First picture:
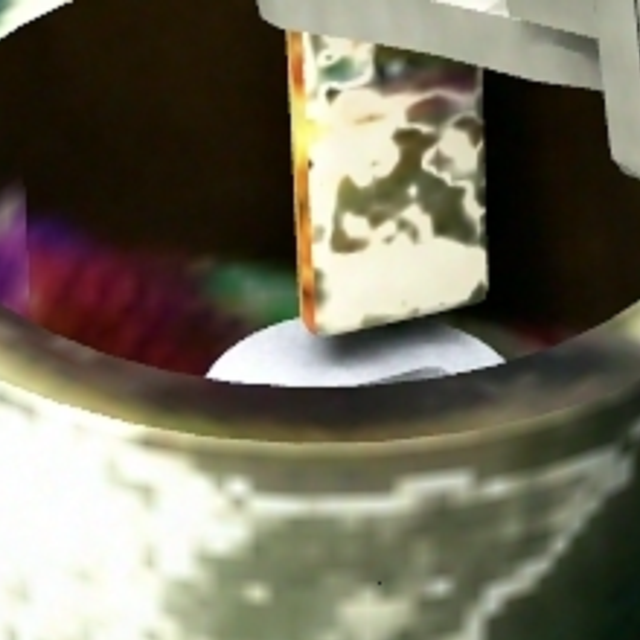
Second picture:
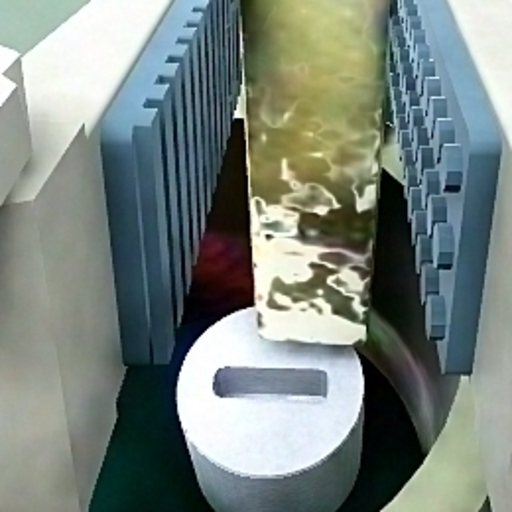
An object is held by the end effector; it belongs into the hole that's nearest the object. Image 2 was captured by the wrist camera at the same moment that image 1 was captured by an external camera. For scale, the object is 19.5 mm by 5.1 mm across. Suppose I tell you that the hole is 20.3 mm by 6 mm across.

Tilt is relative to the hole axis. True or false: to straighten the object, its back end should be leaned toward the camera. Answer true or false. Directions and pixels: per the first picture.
true
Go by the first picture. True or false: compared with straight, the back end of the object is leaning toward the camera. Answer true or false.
false
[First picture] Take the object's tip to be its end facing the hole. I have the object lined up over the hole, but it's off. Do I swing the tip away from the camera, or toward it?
Away from the camera.
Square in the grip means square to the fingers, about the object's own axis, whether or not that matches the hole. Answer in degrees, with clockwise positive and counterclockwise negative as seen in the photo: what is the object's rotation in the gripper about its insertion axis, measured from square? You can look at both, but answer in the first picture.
+3°
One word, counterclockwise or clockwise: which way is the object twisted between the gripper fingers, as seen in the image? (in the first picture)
clockwise
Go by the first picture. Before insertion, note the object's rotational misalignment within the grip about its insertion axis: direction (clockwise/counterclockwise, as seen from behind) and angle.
Clockwise, 3°
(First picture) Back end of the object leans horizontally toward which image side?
Left
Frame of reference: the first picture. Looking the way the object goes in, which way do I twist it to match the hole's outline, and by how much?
Counterclockwise, 2°
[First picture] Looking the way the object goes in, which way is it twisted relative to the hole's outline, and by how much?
Clockwise, 2°
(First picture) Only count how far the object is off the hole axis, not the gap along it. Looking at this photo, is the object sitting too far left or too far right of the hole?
It's sitting too far right.
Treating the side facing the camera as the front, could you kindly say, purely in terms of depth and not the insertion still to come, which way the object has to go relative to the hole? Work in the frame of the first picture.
Toward the front
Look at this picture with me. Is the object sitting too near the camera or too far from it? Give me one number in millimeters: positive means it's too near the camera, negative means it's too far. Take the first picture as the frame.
-10 mm
